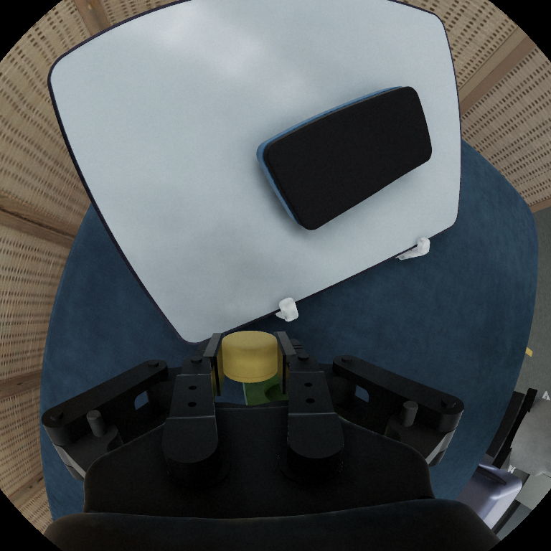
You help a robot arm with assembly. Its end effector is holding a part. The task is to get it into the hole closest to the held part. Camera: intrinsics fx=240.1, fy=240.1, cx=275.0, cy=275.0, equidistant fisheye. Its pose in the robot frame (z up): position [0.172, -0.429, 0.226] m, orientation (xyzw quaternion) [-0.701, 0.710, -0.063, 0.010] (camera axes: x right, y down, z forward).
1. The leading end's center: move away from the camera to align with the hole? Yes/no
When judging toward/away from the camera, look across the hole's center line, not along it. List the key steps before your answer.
Leading end at (250, 369), hole at (289, 388)
Gap along the axis ≈ 25.0 mm
Pushed straight in, it lands at (252, 397)
Its miss has a component of 10.3 px towards the camera
Scale that way ≈ 1.11 px/mm
Offset = 10.3 / 1.11 = 9.3 mm
Final answer: yes

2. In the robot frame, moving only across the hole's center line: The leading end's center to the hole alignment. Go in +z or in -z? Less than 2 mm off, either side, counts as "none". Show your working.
Move right ≈ 23.5 mm, along [-0.03, -1.00, 0.06]
Move away from the camera ≈ 9.3 mm, along [0.43, -0.07, -0.90]
z: 23.5 × 0.06 + 9.3 × -0.9 = -7.0 mm
Final answer: -z

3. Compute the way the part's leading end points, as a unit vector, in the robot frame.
[-0.98, 0.00, -0.20]

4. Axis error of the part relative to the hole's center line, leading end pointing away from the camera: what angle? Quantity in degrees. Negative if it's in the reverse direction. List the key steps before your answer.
If it were straight, the part would be seen about 48° from end-on
It's seen about 62° from end-on
Its back end leans 62 - 48 = 14° away from the camera, so its leading end points towards the camera
Final answer: -14

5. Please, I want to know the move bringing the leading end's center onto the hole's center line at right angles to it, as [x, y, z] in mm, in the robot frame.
[3.3, -24.1, -7.0]

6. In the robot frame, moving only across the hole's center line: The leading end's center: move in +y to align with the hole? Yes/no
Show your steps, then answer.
Move right ≈ 23.5 mm, along [-0.03, -1.00, 0.06]
Move away from the camera ≈ 9.3 mm, along [0.43, -0.07, -0.90]
y: 23.5 × -1.0 + 9.3 × -0.07 = -24.2 mm
Final answer: no
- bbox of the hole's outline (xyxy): [263, 371, 314, 407]
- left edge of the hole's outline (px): (263, 387)
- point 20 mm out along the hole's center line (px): (290, 365)
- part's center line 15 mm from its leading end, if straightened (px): (249, 348)
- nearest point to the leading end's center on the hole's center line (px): (291, 359)
